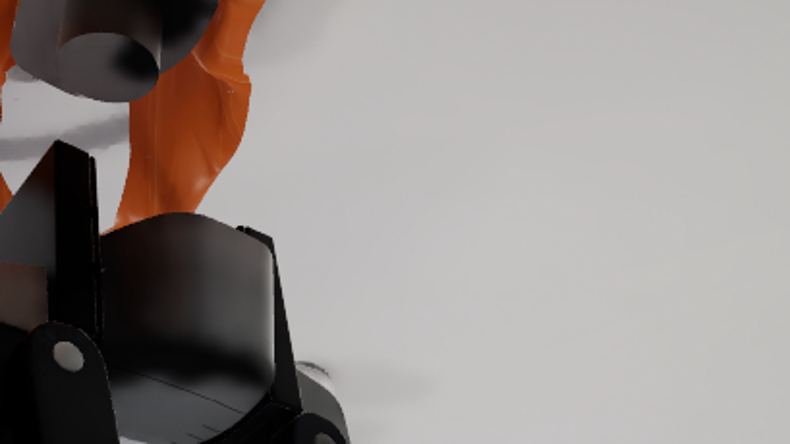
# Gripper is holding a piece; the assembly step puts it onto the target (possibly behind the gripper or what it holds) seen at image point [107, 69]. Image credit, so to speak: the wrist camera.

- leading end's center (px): [146, 290]
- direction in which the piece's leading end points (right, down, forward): [0.03, -0.86, 0.52]
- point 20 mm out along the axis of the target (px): [96, 162]
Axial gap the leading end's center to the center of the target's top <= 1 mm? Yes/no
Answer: no
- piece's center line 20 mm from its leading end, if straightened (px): [137, 405]
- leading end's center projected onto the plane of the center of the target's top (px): [161, 99]
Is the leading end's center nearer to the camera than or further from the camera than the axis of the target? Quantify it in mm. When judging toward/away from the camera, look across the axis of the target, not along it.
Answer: further, 6 mm
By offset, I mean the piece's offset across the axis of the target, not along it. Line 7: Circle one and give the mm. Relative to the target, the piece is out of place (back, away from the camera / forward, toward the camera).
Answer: Back, away from the camera, 6 mm
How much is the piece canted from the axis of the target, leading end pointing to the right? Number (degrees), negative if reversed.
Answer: -1
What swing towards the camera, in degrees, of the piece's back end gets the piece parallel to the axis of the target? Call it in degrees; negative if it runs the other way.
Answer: -2
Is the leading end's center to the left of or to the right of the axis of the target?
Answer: right
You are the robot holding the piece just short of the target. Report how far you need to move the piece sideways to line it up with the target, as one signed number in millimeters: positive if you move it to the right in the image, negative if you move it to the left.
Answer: -10 mm
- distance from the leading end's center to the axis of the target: 12 mm
